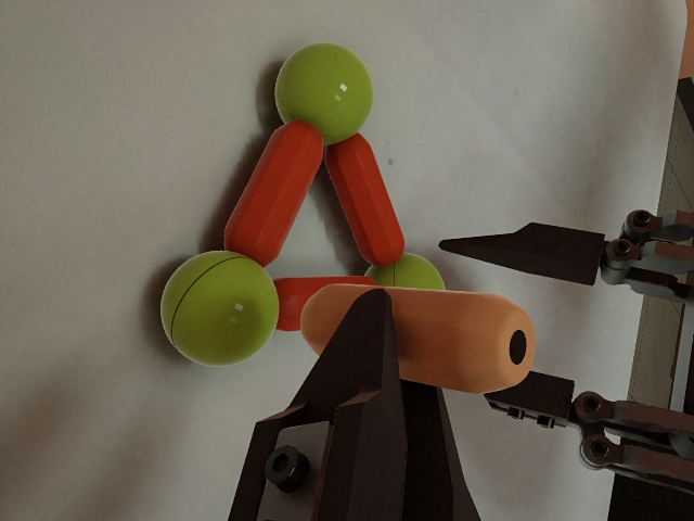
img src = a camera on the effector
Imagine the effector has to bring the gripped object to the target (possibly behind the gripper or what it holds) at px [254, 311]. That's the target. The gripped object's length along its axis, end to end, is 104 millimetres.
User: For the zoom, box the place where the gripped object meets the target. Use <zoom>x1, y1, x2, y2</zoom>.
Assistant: <zoom>160, 180, 380, 400</zoom>
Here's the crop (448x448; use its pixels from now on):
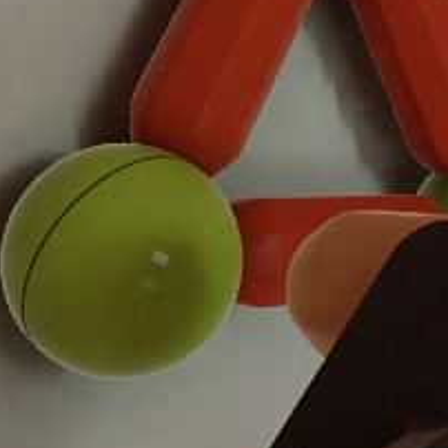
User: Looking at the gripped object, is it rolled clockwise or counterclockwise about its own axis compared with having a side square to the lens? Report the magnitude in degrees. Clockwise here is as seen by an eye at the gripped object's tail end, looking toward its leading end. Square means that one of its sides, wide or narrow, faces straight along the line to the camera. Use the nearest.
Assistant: counterclockwise, 9 degrees
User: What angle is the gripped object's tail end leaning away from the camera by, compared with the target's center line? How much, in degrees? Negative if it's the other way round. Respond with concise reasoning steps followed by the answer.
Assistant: Leading end at (188, 266)
30 mm back along its center line: (346, 287)
If it were straight, that would be at (343, 282)
The difference has a component of 3.4 px away from the camera
At about 6.54 px/mm, that's 3.4 / 6.54 = 0.5 mm
Its tail end leans asin(0.5 / 30) = 1° that way, so its leading end points toward the camera
Answer: 1
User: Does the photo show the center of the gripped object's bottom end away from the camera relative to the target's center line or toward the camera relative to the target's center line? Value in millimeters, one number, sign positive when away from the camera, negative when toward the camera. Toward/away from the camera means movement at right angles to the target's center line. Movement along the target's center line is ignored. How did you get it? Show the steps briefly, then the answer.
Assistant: Leading end at (188, 266), target at (192, 267)
Gap along the axis ≈ 5.1 mm
Pushed straight on, it lands at (167, 264)
Its miss has a component of 25.6 px toward the camera
Scale that way ≈ 6.17 px/mm
Offset = 25.6 / 6.17 = 4.1 mm
Answer: -4.1
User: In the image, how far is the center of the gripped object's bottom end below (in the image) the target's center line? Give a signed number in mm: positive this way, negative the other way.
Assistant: -0.1
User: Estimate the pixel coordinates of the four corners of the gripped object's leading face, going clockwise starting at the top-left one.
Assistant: (123, 187), (253, 188), (248, 338), (118, 352)
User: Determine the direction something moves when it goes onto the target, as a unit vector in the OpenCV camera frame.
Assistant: [-0.70, 0.00, 0.72]
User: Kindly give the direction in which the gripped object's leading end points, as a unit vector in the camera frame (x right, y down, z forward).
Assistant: [-0.71, -0.02, 0.71]
